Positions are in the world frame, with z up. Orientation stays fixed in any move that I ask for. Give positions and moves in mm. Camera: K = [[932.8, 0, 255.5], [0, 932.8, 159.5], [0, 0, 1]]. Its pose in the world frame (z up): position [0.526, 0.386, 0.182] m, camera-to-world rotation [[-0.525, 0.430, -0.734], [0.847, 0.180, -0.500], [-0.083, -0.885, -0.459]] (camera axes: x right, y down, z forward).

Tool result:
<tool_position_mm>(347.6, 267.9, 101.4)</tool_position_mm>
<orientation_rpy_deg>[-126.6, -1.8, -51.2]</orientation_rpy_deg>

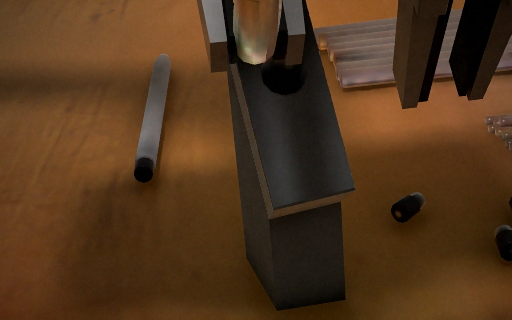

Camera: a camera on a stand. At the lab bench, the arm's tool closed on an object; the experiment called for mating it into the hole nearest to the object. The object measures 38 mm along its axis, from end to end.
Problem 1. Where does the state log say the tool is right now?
(347.6, 267.9, 101.4)
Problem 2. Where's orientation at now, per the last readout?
[-126.6, -1.8, -51.2]
